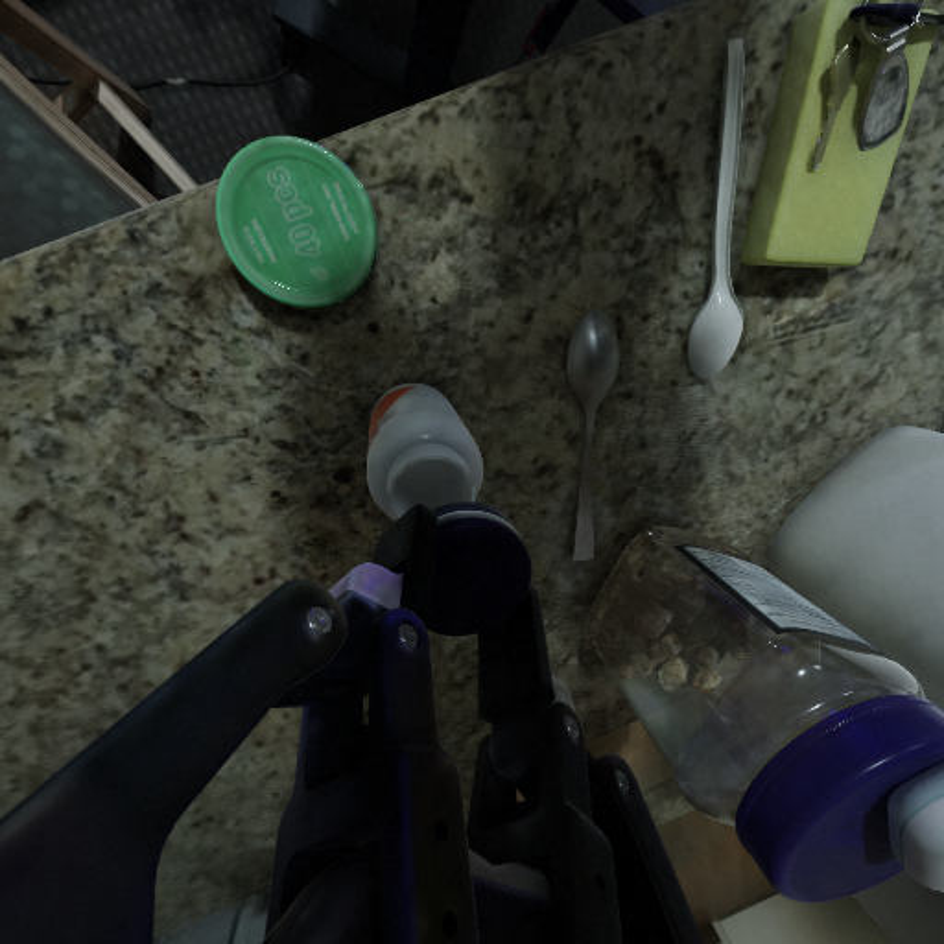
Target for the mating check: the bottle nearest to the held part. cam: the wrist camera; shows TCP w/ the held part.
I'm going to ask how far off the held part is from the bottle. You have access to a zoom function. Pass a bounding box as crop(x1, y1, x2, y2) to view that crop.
crop(330, 400, 550, 620)
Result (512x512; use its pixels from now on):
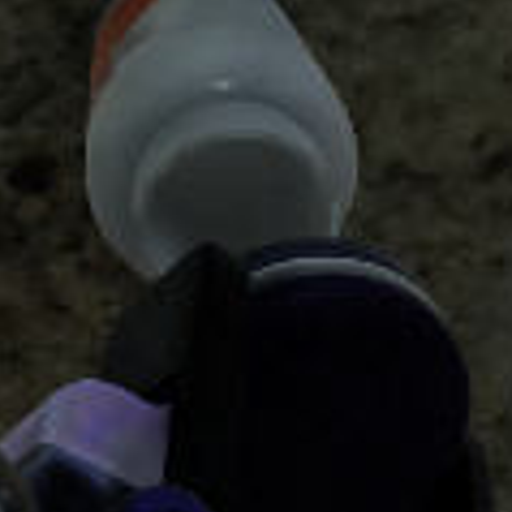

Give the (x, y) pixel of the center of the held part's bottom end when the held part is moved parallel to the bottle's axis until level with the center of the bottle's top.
(267, 253)

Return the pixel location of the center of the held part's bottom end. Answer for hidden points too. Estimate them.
(302, 366)

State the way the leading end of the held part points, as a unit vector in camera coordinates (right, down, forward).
[-0.20, -0.38, 0.91]

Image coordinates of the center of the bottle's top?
(239, 226)

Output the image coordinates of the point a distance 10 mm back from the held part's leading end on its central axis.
(316, 410)

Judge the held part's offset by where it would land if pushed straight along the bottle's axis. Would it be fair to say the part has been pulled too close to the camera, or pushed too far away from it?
pushed

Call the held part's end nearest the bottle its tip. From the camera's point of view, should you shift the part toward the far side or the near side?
The near side

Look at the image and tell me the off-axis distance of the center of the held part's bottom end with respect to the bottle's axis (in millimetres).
7.2 mm

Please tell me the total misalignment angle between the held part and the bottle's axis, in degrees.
0 deg
